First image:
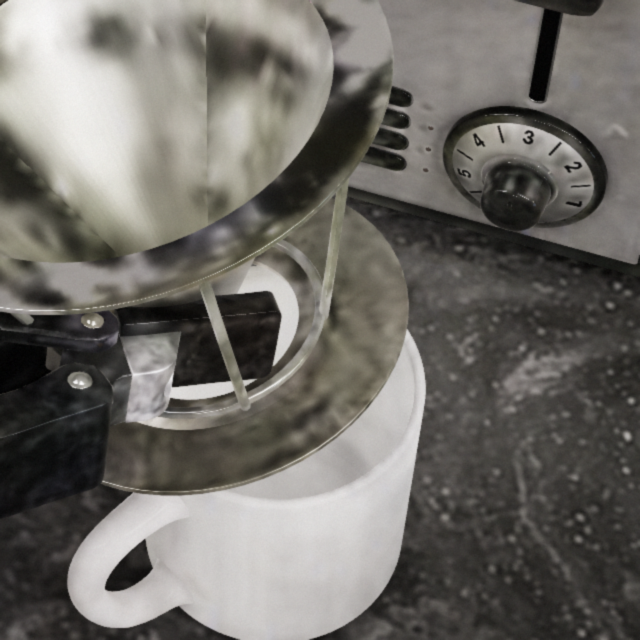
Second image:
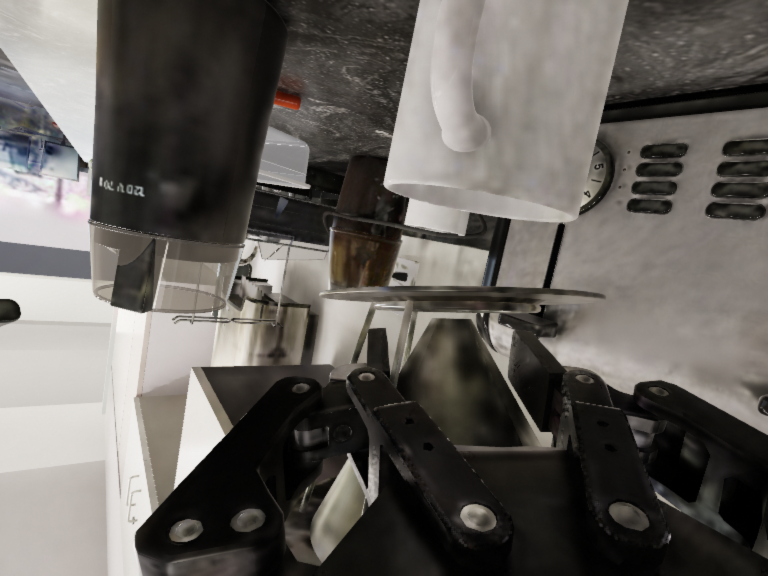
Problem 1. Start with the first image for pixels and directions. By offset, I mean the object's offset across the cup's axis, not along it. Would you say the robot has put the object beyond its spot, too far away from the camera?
No
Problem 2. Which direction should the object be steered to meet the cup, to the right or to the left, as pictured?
It should be steered to the right.
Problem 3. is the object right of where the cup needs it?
no
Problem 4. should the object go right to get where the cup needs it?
yes
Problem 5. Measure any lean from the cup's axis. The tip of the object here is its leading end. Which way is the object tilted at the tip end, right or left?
Right
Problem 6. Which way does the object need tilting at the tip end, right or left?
Left
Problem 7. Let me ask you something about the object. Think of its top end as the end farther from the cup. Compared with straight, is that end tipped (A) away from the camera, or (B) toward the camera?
A
